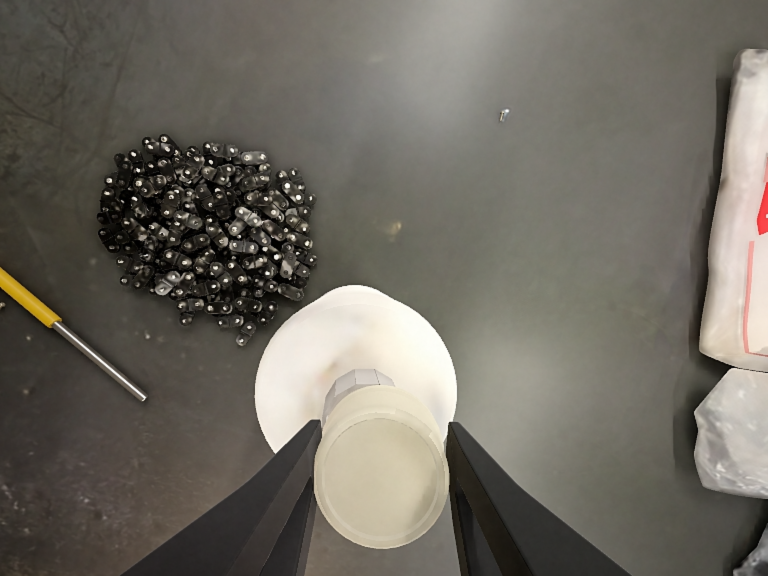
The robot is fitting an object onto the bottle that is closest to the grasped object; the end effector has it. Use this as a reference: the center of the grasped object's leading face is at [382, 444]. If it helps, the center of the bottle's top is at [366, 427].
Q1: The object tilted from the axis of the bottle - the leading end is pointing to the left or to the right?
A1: right

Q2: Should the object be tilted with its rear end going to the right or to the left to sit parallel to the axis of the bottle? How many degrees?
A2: 6° right

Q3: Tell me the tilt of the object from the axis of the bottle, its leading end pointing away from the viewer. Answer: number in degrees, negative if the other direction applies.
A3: 8

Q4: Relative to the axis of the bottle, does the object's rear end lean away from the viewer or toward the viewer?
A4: toward

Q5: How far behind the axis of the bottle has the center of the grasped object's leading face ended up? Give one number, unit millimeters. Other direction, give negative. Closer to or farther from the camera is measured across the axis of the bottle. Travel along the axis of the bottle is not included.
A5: 3

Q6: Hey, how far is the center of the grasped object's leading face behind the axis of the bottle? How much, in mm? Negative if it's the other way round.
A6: 3
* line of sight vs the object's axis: 19°
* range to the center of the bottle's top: 13.4 cm
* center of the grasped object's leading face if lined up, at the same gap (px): [368, 438]
